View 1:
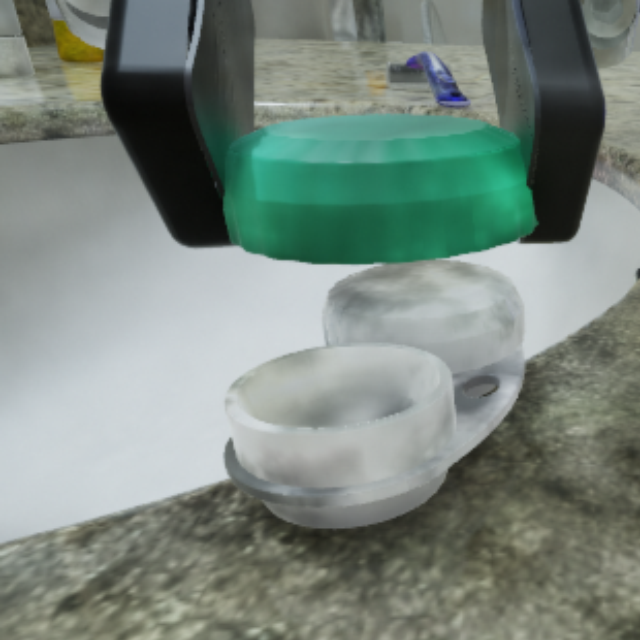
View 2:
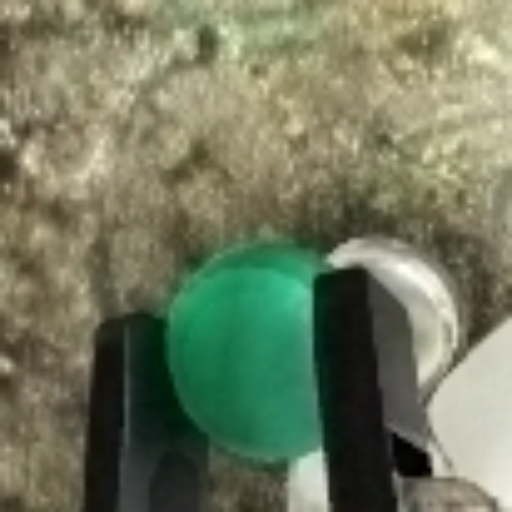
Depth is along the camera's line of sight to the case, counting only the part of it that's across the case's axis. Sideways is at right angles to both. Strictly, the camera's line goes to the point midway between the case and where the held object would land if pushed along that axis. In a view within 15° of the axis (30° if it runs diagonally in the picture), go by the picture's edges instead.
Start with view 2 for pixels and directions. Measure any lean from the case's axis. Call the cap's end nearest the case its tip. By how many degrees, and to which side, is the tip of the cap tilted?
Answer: 1.5° to the left

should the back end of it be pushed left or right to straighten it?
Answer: left

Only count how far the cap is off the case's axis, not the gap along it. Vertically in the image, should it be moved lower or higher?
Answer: Lower

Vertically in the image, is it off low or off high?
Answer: High

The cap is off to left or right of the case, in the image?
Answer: Left

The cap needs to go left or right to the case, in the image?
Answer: Right
